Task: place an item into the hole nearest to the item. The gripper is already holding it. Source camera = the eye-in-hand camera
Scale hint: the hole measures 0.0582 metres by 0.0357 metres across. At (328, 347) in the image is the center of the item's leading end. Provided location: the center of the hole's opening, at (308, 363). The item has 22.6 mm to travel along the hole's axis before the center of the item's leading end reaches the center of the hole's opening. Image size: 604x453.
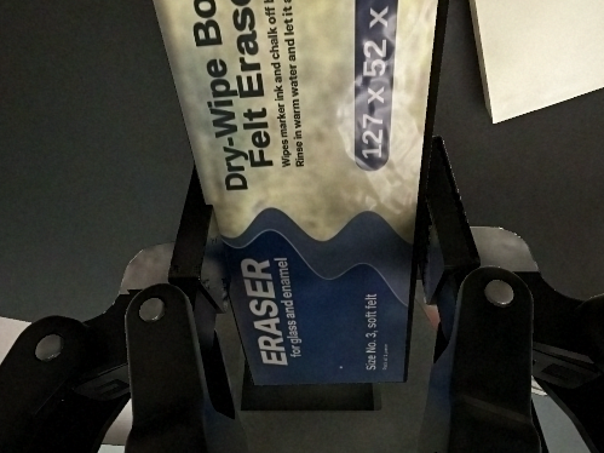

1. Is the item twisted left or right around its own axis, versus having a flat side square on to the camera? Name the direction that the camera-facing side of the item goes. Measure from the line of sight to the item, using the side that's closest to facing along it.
left
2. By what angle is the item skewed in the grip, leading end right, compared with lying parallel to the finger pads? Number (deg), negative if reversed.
0
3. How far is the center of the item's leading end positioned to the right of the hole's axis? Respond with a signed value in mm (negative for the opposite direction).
+6.8
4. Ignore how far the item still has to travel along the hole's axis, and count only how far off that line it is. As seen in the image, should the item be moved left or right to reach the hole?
Left
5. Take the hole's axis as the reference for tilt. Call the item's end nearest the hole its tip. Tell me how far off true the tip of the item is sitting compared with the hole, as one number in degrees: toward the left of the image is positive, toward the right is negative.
-5°
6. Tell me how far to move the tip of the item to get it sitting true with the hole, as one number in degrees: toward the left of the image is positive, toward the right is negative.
5°
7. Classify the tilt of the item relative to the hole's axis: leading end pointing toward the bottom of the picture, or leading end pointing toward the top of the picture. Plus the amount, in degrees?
down, 22°
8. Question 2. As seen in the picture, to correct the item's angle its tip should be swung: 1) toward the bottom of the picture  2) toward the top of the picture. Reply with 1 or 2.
2
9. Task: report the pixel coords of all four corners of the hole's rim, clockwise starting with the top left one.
(242, 320), (373, 321), (383, 411), (234, 410)
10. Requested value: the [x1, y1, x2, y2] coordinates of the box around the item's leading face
[252, 314, 409, 387]
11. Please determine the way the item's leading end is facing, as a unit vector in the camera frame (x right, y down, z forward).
[0.08, 0.83, 0.56]
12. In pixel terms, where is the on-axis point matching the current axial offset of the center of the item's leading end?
(309, 347)
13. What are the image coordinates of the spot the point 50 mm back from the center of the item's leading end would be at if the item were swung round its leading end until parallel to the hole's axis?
(341, 293)
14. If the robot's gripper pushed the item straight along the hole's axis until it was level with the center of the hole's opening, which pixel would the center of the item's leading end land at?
(324, 363)
